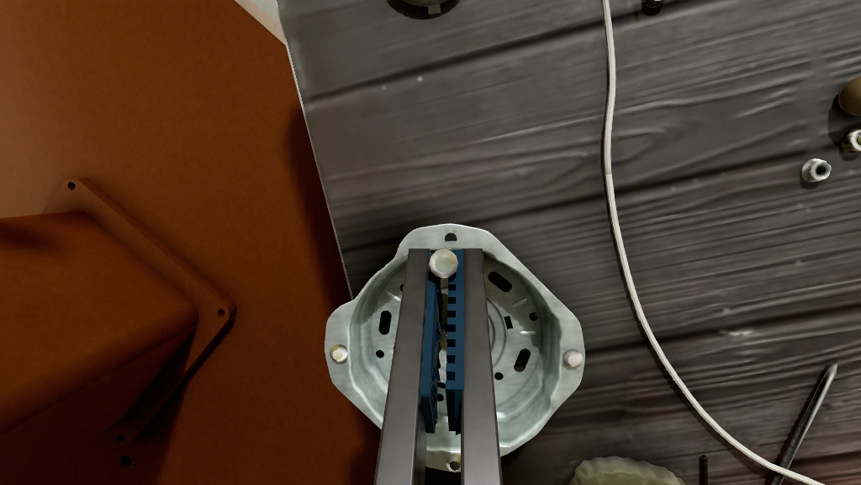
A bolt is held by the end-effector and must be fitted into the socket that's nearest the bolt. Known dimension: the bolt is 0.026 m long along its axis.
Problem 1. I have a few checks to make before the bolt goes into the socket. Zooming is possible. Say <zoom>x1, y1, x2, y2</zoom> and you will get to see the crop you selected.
<zoom>380, 210, 480, 310</zoom>
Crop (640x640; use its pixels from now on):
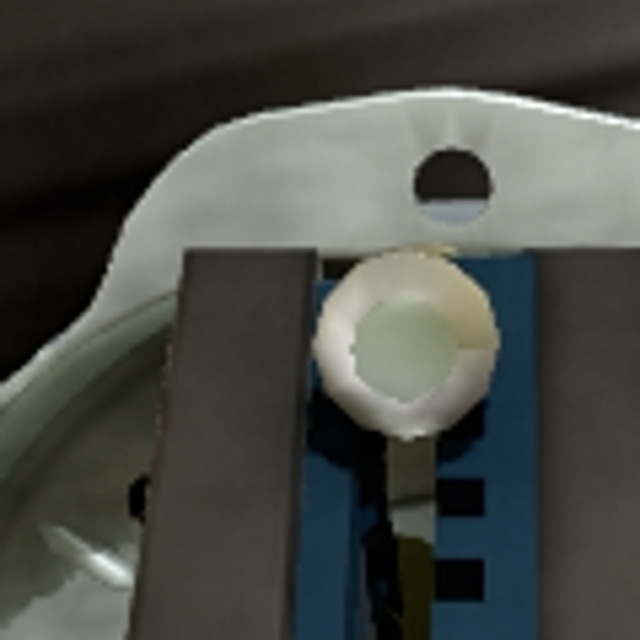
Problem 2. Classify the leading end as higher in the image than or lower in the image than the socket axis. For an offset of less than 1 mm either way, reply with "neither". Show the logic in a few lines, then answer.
Leading end at [430, 284], socket at [452, 187]
Gap along the axis ≈ 29.9 mm
Pushed straight in, it lands at [458, 189]
Its miss has a component of 1.4 px toward the bottom of the picture
Scale that way ≈ 16.8 px/mm
Offset = 1.4 / 16.8 = 0.1 mm
Answer: neither
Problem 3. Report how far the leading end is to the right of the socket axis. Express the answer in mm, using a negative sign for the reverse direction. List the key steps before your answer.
Leading end at [430, 284], socket at [452, 187]
Gap along the axis ≈ 29.9 mm
Pushed straight in, it lands at [458, 189]
Its miss has a component of 5.6 px to the right
Scale that way ≈ 17.01 px/mm
Offset = 5.6 / 17.01 = 0.3 mm
Answer: 0.3
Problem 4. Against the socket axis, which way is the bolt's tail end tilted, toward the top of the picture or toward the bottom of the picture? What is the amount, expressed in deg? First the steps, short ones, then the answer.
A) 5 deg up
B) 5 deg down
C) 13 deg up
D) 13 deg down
Leading end at [430, 284]
20 mm back along its center line: [411, 331]
If it were straight, that would be at [404, 374]
The difference has a component of 42.9 px toward the top of the picture
At about 23.69 px/mm, that's 42.9 / 23.69 = 1.8 mm
Its tail end leans asin(1.8 / 20) = 5° that way, so its leading end points toward the bottom of the picture
Answer: A
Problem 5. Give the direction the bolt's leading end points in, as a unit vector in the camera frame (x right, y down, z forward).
[0.08, -0.07, 0.99]
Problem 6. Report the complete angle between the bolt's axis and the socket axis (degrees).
5 deg
